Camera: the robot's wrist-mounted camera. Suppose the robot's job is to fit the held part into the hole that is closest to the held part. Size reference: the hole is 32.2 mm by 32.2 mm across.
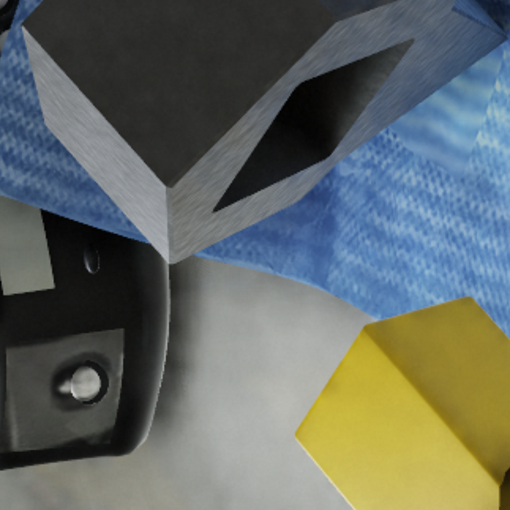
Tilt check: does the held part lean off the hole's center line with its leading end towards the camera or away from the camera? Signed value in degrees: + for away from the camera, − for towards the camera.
+13.9

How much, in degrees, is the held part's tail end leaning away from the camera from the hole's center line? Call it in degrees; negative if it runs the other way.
-13.9

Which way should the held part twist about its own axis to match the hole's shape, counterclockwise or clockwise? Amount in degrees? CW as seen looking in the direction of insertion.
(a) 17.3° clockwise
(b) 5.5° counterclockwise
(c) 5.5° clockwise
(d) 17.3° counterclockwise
b

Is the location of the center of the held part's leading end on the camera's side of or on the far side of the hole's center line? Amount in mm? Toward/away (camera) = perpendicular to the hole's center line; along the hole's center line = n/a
camera's side, 1.4 mm

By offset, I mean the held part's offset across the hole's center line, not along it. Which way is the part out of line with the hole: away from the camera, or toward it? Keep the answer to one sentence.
It is out of line toward the camera.

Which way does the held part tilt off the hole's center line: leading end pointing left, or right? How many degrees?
right, 0.3°
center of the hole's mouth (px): [314, 124]
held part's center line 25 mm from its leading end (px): [478, 475]
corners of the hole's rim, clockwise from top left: [297, 83], [418, 35], [328, 157], [209, 214]
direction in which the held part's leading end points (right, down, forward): [-0.64, -0.72, 0.26]
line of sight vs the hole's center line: 74.7°
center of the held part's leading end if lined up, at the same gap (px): [463, 291]
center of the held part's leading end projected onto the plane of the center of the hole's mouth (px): [231, 195]
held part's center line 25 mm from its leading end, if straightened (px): [483, 477]
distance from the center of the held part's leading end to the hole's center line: 17.9 mm
